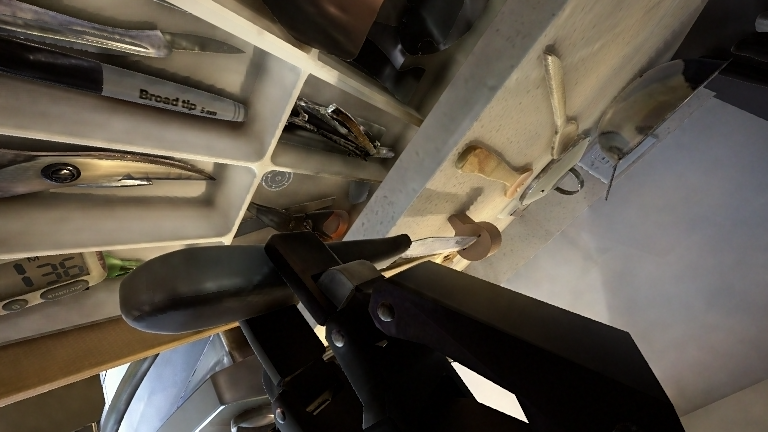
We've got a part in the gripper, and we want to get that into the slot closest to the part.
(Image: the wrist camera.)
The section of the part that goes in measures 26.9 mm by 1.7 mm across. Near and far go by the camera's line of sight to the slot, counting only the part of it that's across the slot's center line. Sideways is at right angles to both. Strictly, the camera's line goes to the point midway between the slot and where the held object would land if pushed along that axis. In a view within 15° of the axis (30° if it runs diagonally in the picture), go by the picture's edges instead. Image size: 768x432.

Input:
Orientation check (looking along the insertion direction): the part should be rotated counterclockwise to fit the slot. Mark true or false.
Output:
True
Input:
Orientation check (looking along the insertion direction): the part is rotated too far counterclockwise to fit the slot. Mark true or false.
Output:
False
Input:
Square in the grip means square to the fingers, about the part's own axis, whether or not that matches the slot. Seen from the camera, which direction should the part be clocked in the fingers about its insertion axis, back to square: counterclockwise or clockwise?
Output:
counterclockwise
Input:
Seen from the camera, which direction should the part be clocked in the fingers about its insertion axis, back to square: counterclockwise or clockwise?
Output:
counterclockwise
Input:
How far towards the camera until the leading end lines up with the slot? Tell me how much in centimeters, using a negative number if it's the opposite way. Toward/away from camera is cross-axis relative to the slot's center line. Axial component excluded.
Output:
0.03
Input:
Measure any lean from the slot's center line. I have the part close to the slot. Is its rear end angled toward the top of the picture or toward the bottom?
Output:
Top
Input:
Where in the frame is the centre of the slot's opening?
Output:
(471, 242)
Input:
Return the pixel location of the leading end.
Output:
(470, 242)
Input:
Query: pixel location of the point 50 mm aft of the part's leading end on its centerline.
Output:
(452, 246)
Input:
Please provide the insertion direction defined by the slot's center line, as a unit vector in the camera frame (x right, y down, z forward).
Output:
[0.59, -0.03, 0.81]
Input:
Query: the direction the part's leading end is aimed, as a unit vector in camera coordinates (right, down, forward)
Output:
[0.60, 0.01, 0.80]
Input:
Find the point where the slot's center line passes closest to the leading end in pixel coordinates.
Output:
(470, 242)
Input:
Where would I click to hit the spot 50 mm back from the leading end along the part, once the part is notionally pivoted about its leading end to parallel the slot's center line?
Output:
(453, 248)
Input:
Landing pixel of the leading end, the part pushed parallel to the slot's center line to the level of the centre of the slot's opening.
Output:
(471, 242)
